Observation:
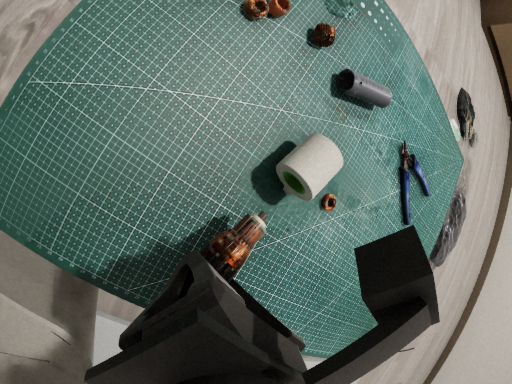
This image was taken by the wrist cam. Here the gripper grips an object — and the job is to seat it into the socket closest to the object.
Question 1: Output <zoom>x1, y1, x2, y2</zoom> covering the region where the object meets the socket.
<zoom>200, 140, 350, 290</zoom>
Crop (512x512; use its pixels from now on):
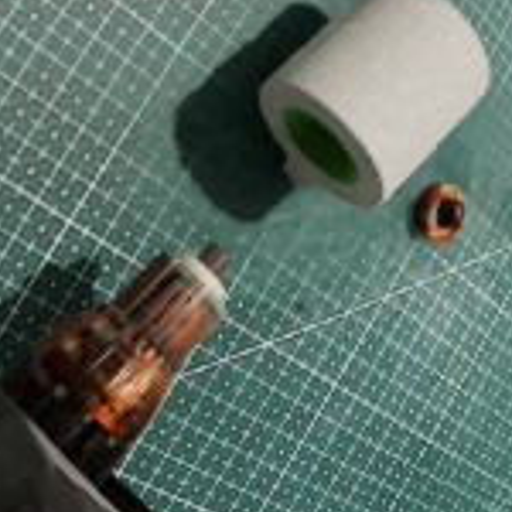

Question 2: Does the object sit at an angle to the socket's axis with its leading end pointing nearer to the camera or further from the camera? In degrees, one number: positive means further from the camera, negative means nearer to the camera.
-1

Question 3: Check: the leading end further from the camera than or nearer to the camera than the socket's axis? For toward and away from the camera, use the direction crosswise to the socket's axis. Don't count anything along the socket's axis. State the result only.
nearer

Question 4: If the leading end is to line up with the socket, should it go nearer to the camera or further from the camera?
further

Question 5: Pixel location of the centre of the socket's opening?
[319, 146]

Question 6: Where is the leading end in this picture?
[222, 252]

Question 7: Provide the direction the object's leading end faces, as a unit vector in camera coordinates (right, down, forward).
[0.69, -0.68, 0.24]

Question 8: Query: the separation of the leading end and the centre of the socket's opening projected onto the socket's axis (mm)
36

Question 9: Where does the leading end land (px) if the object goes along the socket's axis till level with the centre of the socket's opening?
[336, 140]

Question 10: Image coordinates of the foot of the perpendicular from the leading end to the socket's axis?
[210, 253]
